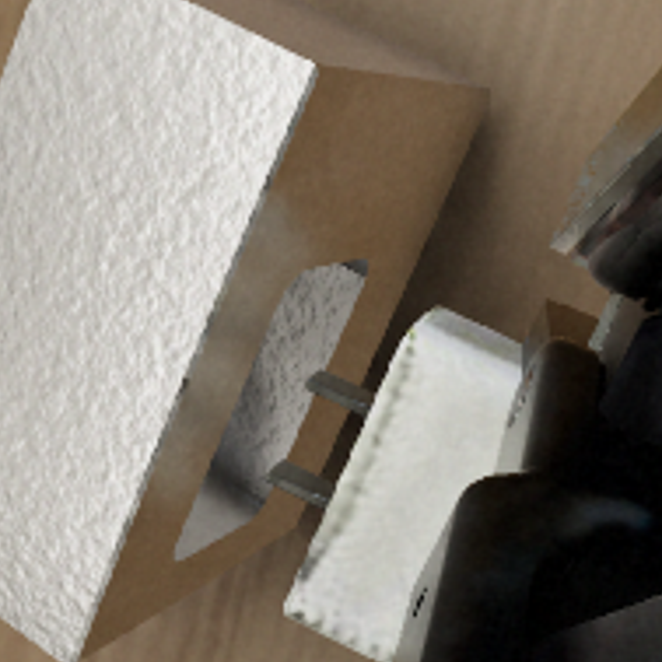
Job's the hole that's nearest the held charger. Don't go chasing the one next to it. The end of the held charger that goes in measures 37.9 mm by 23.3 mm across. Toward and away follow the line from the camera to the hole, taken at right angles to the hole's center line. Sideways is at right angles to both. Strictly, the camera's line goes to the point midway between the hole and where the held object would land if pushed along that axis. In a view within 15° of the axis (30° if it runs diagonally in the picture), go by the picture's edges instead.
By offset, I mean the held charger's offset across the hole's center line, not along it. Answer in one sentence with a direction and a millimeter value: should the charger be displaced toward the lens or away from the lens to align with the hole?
It should be displaced 9.9 mm away from the lens.
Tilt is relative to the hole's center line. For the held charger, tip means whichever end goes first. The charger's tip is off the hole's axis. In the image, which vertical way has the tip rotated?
Down
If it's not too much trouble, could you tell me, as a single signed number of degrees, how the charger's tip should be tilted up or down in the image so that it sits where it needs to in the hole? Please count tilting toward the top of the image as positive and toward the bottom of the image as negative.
+4°
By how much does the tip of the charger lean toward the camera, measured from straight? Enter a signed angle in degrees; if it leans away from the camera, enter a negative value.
8°
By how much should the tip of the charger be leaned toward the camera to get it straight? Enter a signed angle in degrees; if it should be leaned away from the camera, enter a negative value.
-8°
